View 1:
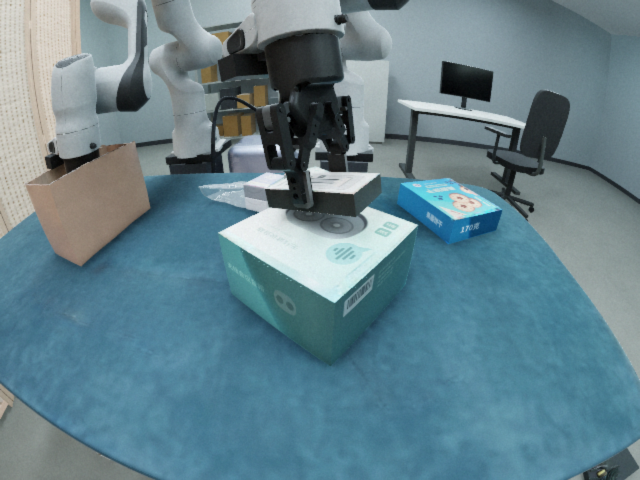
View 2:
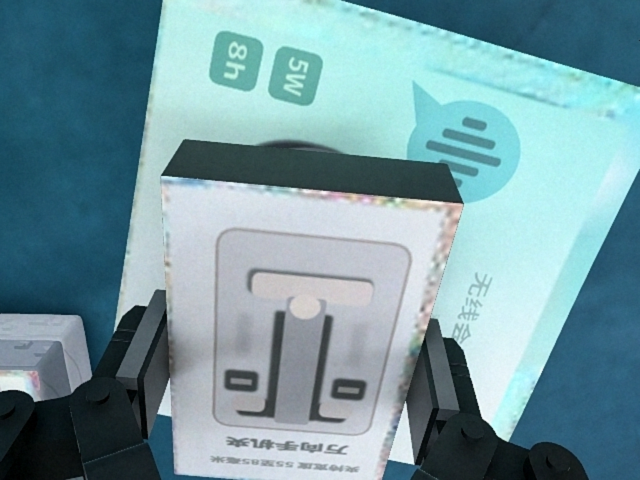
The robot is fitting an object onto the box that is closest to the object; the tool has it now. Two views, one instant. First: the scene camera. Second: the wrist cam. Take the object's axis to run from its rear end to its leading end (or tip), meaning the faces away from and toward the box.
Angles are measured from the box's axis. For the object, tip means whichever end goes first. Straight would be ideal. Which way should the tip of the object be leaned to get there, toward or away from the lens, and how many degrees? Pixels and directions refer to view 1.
Away from the lens, 5.8°
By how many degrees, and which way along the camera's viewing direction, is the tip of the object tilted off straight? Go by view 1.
5.8° toward the camera
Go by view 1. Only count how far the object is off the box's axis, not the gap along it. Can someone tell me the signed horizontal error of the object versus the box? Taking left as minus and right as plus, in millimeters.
+3.9 mm
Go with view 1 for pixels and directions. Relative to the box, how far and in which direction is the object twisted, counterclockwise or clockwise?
It's twisted 8.0° counterclockwise.
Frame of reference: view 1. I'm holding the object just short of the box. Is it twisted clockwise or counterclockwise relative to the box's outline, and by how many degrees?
Counterclockwise, 8.0 degrees.
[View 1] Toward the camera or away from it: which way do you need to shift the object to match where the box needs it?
Toward
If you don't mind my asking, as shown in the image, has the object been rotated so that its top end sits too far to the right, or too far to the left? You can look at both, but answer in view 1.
Its top end sits 8.3° too far to the left.
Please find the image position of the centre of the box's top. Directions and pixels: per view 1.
[320, 227]
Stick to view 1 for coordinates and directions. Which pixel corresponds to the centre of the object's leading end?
[324, 200]
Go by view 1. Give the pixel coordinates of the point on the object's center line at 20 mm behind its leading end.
[322, 183]
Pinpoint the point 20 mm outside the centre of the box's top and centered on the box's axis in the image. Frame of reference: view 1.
[320, 211]
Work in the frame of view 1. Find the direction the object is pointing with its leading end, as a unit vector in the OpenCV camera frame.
[0.14, 0.88, 0.45]
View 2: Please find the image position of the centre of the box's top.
[357, 266]
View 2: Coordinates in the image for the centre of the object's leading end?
[298, 311]
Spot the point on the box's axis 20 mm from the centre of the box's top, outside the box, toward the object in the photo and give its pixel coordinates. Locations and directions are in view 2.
[362, 292]
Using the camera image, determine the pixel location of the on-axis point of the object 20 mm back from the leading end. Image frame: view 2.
[294, 356]
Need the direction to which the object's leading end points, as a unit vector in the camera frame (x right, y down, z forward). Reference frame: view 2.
[0.03, -0.53, 0.85]
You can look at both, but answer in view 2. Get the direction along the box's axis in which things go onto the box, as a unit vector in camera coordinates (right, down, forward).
[0.00, -0.37, 0.93]
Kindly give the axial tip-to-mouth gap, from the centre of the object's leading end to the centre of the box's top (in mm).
23.7 mm
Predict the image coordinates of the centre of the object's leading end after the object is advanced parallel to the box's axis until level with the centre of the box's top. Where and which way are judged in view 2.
[300, 279]
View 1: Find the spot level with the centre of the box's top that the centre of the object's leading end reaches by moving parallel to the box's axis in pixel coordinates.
[324, 218]
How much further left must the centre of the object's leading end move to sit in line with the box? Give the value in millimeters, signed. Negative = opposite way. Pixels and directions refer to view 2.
-20.6
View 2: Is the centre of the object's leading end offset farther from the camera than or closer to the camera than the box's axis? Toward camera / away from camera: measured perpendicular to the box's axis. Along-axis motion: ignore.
Farther
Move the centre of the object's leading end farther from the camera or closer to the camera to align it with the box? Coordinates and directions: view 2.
Closer
